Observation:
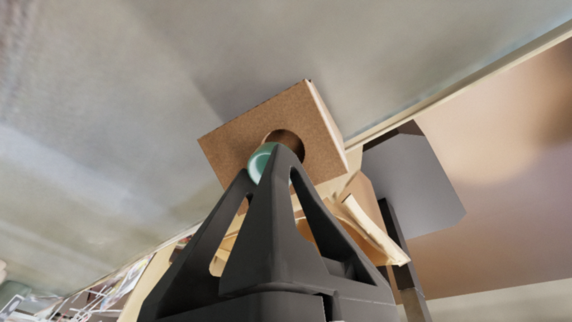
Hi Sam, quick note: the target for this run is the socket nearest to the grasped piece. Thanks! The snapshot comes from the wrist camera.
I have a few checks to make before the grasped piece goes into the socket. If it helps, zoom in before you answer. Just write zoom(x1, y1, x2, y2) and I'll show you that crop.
zoom(220, 100, 340, 220)
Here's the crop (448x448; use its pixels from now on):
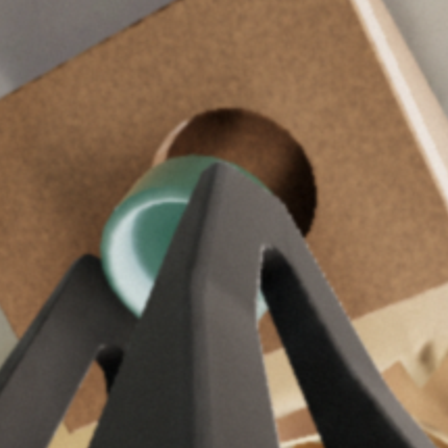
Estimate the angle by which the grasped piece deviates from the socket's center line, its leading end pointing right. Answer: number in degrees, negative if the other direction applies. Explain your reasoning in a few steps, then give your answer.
Leading end at [205, 232]
10 mm back along its center line: [187, 264]
If it were straight, that would be at [188, 248]
The difference has a component of 2.0 px left
At about 6.28 px/mm, that's 2.0 / 6.28 = 0.3 mm
Its rear end leans asin(0.3 / 10) = 2° that way, so its leading end points right
Answer: 2
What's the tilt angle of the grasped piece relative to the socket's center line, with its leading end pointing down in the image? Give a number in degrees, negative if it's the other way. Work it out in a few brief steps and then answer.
Leading end at [205, 232]
10 mm back along its center line: [187, 264]
If it were straight, that would be at [188, 248]
The difference has a component of 16.4 px down in the image
At about 6.27 px/mm, that's 16.4 / 6.27 = 2.6 mm
Its rear end leans asin(2.6 / 10) = 15° that way, so its leading end points up in the image
Answer: -15
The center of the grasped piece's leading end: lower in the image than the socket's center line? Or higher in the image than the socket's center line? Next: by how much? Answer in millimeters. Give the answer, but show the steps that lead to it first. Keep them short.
Leading end at [205, 232], socket at [231, 194]
Gap along the axis ≈ 8.9 mm
Pushed straight in, it lands at [219, 220]
Its miss has a component of 26.4 px down in the image
Scale that way ≈ 5.63 px/mm
Offset = 26.4 / 5.63 = 4.7 mm
Answer: 4.7 mm lower
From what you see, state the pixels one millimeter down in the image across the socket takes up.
5.7
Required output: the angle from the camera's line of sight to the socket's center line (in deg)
18
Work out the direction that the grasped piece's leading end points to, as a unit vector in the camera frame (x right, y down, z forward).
[0.24, -0.48, 0.84]
